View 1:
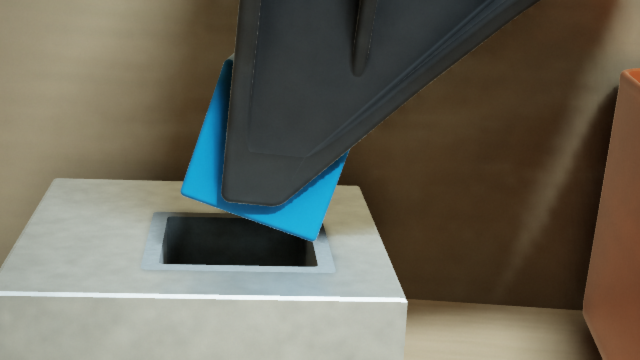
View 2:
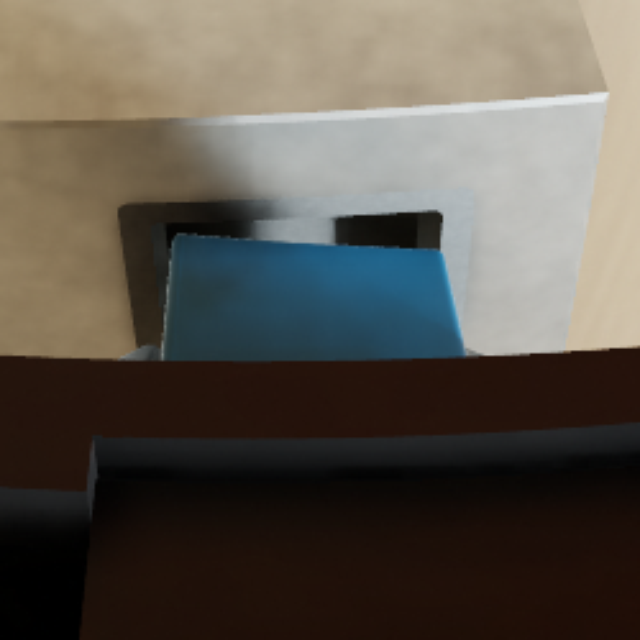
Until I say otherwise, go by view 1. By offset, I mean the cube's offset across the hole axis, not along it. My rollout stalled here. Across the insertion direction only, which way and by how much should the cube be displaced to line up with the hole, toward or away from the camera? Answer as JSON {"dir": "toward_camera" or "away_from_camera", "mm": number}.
{"dir": "toward_camera", "mm": 0.7}
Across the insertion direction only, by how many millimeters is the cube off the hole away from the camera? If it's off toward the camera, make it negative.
+0.7 mm
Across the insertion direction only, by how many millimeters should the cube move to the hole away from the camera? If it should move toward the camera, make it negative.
-0.7 mm
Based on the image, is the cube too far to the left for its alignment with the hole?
No
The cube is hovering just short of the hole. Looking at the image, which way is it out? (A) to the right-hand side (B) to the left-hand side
A
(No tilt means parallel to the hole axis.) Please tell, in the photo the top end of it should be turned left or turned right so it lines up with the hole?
left
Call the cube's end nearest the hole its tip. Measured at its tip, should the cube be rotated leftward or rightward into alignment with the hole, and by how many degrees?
Rightward, 17.1°
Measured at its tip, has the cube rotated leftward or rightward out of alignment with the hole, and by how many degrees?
Leftward, 17.1°
